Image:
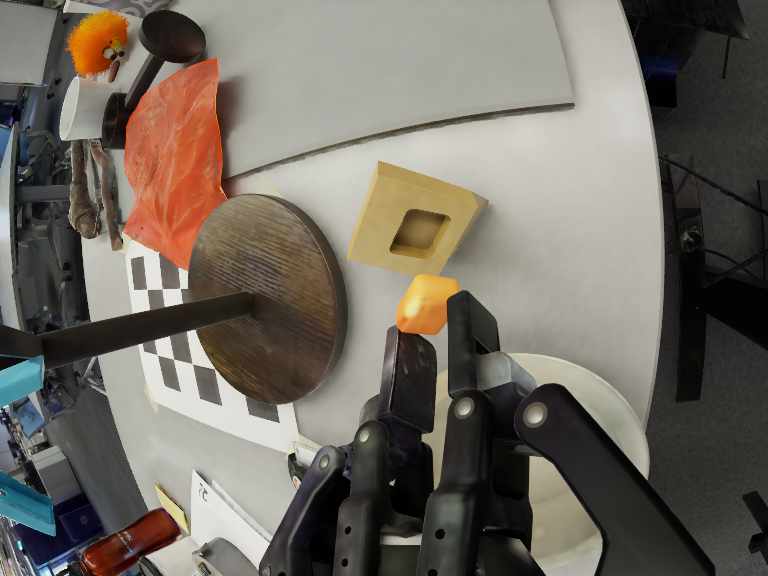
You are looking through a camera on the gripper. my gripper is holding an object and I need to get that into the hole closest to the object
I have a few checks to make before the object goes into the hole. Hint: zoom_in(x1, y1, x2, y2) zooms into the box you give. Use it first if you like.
zoom_in(300, 170, 500, 370)
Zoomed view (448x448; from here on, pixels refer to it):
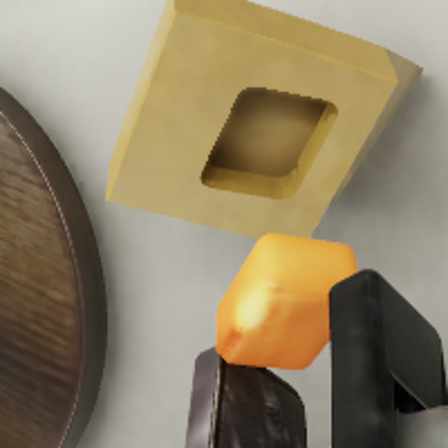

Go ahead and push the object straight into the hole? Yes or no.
No. Tilt the object's rear end 5° toward the viewer, pivoting on its leading end. Shift the object 2.3 mm toward the viewer. Then guide it straight in.
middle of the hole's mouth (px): (267, 145)
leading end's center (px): (281, 274)
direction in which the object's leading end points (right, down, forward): [-0.01, -0.75, 0.67]
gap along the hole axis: 32.6 mm
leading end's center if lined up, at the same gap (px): (284, 263)
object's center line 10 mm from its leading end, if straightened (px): (287, 319)
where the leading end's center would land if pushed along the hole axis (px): (266, 155)
